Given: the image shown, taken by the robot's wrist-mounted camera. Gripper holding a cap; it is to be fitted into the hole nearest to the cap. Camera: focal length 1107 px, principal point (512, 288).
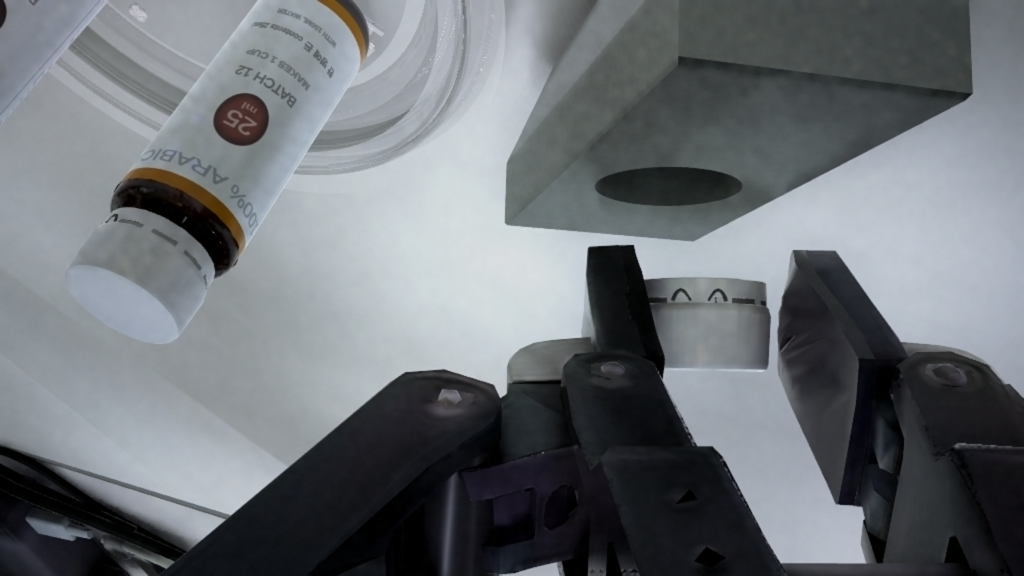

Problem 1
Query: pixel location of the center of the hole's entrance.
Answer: (667, 187)
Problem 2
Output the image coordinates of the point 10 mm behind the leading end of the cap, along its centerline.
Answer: (697, 347)
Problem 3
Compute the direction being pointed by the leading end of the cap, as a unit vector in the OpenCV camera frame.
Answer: [0.02, -1.00, 0.07]
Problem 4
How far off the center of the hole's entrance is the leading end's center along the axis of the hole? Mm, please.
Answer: 15.5 mm
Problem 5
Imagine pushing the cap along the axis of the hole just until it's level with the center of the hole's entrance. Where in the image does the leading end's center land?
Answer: (698, 186)
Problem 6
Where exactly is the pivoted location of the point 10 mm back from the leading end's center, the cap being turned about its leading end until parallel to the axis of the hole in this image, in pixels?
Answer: (697, 346)
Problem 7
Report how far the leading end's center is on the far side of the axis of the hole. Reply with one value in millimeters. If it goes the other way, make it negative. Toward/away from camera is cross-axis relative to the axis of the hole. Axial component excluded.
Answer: -0.6
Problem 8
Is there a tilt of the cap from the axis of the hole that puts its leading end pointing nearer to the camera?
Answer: Yes
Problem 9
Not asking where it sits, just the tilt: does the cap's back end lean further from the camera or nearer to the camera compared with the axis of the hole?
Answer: Further
